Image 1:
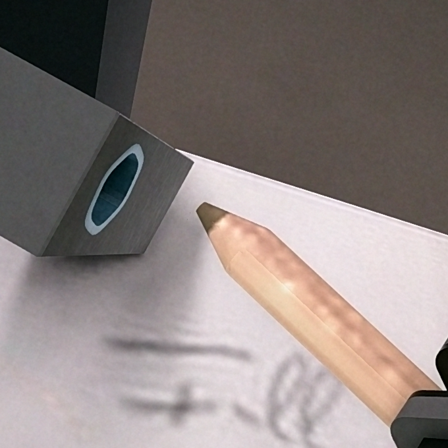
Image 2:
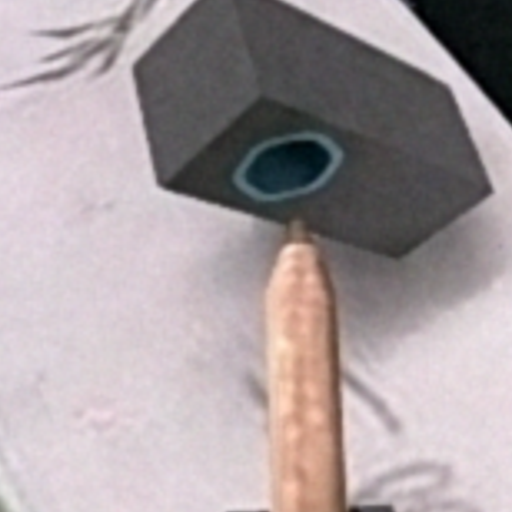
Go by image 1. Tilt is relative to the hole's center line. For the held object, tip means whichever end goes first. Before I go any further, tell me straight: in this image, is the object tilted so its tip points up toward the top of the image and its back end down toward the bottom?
Yes
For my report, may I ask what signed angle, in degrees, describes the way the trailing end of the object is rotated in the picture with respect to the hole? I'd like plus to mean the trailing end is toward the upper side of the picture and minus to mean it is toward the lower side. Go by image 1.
-14°
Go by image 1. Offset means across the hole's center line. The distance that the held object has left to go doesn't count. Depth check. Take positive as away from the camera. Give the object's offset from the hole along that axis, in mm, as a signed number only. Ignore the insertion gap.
-10.2
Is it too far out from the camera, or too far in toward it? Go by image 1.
Too far in toward the camera, 10.2 mm.
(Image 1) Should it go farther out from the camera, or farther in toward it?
Farther out from the camera, 10.2 mm.
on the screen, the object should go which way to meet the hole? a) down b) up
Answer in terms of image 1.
a
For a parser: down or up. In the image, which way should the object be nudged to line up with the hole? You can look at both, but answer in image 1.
down
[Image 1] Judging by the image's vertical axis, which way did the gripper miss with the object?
Up
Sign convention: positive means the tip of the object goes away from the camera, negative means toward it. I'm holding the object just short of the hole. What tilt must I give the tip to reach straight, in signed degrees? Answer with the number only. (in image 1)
-3
